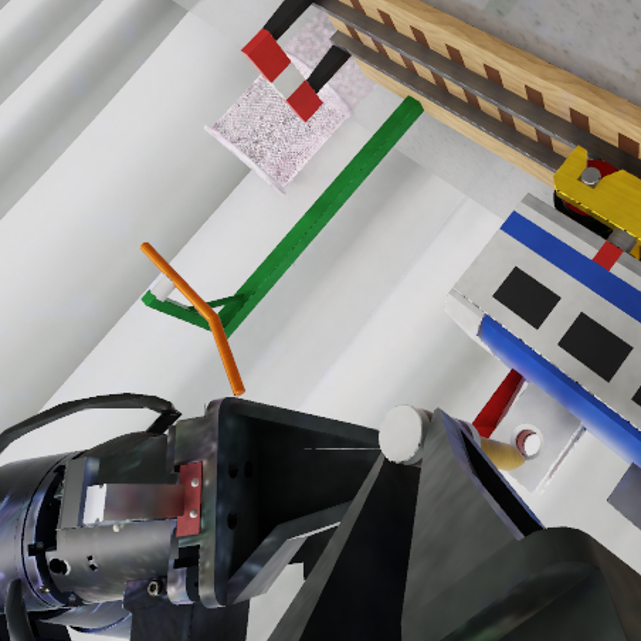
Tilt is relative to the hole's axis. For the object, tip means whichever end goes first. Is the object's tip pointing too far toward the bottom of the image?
Yes

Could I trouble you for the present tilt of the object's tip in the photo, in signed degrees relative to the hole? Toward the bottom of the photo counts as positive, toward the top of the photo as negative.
+3°

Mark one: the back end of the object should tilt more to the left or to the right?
right

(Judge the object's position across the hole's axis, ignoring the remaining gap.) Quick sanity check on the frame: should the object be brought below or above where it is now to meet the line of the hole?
Above

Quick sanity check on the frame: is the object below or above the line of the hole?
Below

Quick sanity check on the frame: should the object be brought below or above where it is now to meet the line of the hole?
Above

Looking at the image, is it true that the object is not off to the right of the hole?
Yes

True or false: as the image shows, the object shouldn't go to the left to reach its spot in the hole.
True
